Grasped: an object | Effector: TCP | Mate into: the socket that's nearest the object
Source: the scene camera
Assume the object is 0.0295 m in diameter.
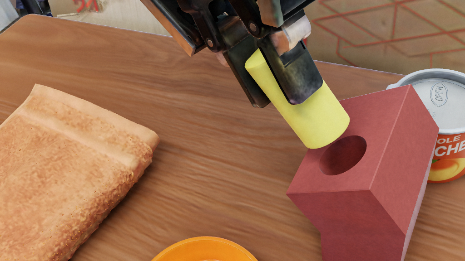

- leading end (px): (326, 130)
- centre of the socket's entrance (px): (342, 154)
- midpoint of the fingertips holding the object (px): (287, 98)
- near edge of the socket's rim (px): (352, 167)
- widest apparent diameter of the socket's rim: 54 px
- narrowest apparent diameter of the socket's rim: 30 px
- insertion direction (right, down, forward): [0.61, 0.69, 0.39]
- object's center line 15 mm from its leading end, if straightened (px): (312, 112)
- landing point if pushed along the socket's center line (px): (342, 151)
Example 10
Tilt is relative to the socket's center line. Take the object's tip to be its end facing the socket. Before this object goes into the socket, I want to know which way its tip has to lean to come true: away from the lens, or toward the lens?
Away from the lens
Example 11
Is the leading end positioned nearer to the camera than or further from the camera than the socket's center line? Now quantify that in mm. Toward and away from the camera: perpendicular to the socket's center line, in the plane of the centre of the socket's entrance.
2.7 mm further
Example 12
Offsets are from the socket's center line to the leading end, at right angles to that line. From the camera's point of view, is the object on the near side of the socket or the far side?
The far side.
